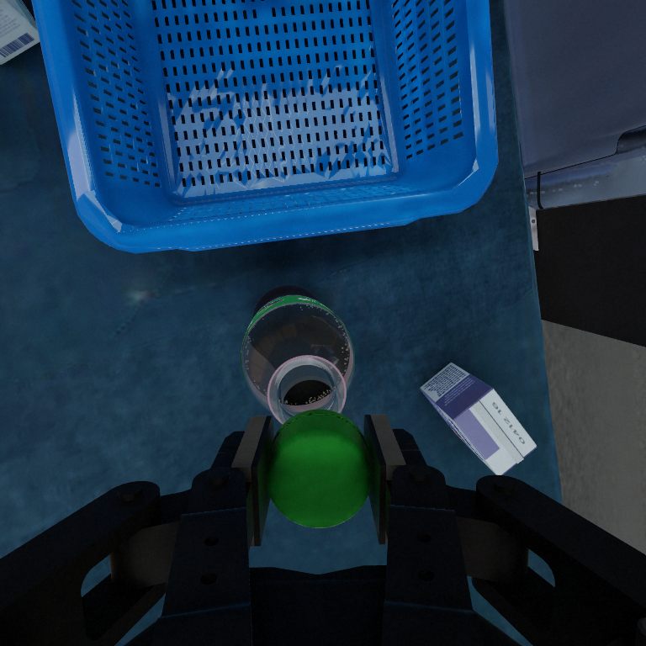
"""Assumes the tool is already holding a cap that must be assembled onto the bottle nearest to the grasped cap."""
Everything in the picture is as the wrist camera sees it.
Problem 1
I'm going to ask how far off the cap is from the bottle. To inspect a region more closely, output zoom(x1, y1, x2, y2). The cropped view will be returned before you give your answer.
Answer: zoom(170, 360, 400, 590)
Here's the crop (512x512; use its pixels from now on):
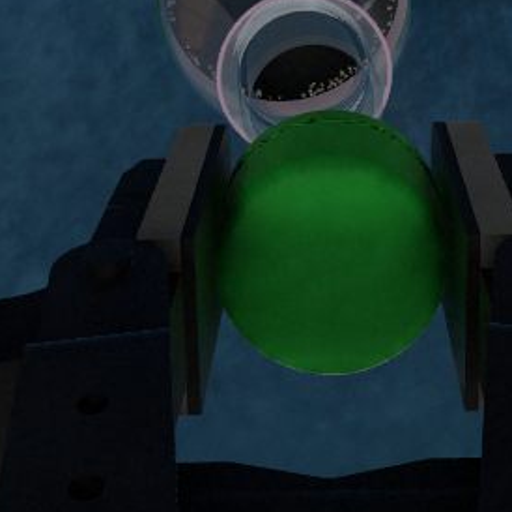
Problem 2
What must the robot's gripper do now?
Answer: Tilt the cap's rear end 6° to the right, pivoting on its leading end. Shift the cap 1 mm to the right and 4 mm toward the viewer. Then slide it straight on.
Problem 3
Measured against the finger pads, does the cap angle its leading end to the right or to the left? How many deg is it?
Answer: 0°
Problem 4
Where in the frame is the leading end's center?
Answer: [331, 213]
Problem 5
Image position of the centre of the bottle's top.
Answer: [312, 105]
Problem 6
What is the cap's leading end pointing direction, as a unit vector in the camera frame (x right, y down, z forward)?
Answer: [-0.01, -0.16, 0.99]
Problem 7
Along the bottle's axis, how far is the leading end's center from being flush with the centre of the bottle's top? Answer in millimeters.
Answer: 34 mm
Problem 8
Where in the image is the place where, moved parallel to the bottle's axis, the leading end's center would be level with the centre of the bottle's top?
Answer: [311, 128]
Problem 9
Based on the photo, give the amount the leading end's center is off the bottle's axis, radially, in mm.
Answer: 4
